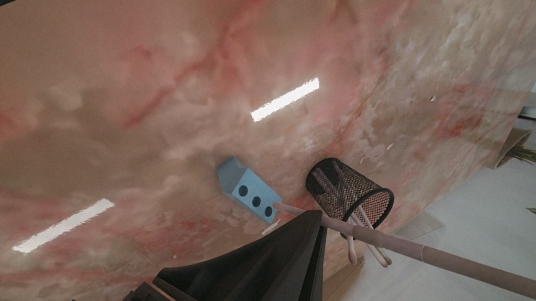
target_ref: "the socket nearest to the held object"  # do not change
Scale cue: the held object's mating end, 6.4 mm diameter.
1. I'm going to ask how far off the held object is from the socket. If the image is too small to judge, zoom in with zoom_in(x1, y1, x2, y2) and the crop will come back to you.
zoom_in(230, 140, 330, 240)
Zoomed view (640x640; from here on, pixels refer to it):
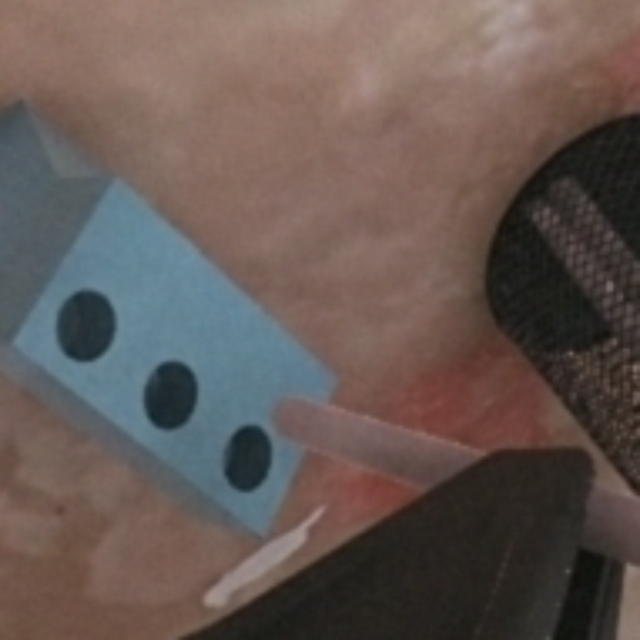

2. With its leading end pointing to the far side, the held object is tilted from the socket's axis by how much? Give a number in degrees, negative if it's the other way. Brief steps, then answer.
If it were straight, the held object would be seen about 43° from end-on
It's seen about 39° from end-on
Its back end leans 43 - 39 = 4° to the near side, so its leading end points to the far side
=> 4

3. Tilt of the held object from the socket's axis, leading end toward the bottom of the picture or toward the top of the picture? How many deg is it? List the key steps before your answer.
Leading end at (279, 414)
50 mm back along its center line: (553, 504)
If it were straight, that would be at (578, 468)
The difference has a component of 39.2 px toward the bottom of the picture
At about 9.42 px/mm, that's 39.2 / 9.42 = 4.2 mm
Its back end leans asin(4.2 / 50) = 5° that way, so its leading end points toward the top of the picture
=> up, 5°

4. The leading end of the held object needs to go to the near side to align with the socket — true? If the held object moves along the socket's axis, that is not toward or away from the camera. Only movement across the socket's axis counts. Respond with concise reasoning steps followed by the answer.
Leading end at (279, 414), socket at (171, 395)
Gap along the axis ≈ 31.7 mm
Pushed straight in, it lands at (150, 391)
Its miss has a component of 20.8 px to the near side
Scale that way ≈ 4.77 px/mm
Offset = 20.8 / 4.77 = 4.4 mm
=> no

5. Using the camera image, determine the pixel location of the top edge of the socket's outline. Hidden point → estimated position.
(177, 360)

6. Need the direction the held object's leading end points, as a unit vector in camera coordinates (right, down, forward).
[-0.58, 0.05, 0.82]
